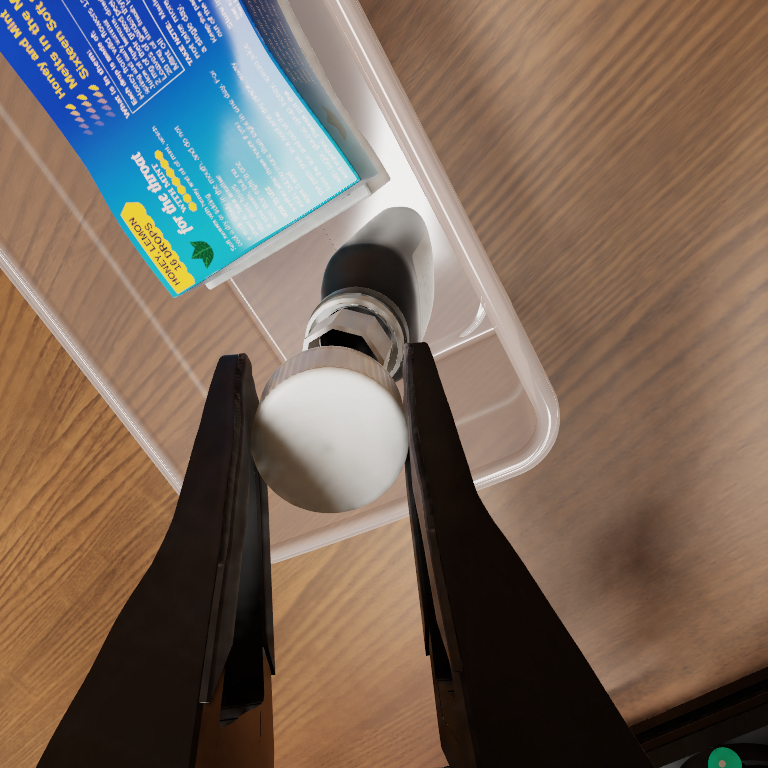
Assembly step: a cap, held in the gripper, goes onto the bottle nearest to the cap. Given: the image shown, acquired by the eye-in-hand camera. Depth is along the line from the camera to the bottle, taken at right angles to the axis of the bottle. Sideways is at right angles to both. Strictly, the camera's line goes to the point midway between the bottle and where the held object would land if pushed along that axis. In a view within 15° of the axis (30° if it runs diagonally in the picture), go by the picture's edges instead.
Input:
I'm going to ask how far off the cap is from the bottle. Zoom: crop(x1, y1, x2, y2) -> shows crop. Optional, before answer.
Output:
crop(120, 230, 490, 600)
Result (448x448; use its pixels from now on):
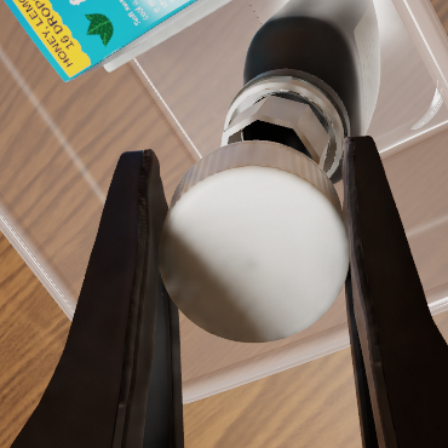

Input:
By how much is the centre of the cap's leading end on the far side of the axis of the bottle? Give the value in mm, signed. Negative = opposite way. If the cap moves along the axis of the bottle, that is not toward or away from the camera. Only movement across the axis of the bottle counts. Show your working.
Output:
Leading end at (256, 224), bottle at (268, 164)
Gap along the axis ≈ 39.3 mm
Pushed straight on, it lands at (303, 138)
Its miss has a component of 39.7 px towards the camera
Scale that way ≈ 4.01 px/mm
Offset = 39.7 / 4.01 = 9.9 mm
So: -9.9

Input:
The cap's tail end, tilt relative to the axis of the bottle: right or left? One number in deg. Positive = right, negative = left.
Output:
8

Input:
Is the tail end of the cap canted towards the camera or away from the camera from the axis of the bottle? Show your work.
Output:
Leading end at (256, 224)
10 mm back along its center line: (255, 245)
If it were straight, that would be at (239, 254)
The difference has a component of 13.7 px towards the camera
At about 5.22 px/mm, that's 13.7 / 5.22 = 2.6 mm
Its tail end leans asin(2.6 / 10) = 15° that way, so its leading end points away from the camera
So: Towards
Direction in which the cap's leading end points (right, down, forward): [-0.07, -0.29, 0.96]
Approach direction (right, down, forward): [0.18, -0.43, 0.88]
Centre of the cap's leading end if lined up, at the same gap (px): (213, 253)
